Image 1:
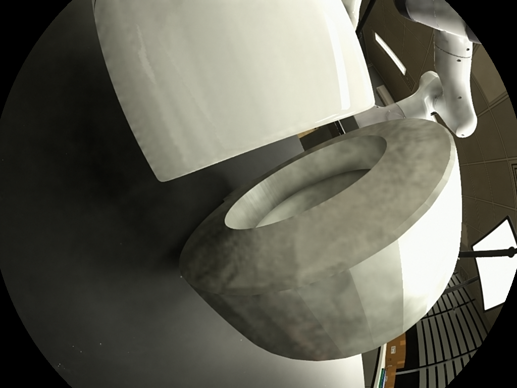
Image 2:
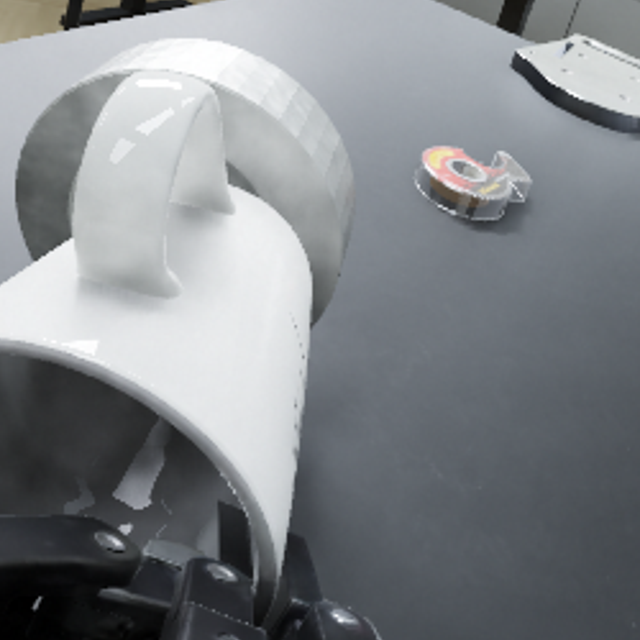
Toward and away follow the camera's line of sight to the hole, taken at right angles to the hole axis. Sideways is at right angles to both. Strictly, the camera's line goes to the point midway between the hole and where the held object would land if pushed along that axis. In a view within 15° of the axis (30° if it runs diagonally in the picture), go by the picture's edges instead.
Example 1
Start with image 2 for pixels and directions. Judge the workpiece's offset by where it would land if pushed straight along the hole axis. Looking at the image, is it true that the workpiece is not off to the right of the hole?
No
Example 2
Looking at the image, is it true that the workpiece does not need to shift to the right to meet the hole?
Yes
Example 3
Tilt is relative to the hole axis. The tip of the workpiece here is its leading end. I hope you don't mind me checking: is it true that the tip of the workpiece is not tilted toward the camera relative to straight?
Yes
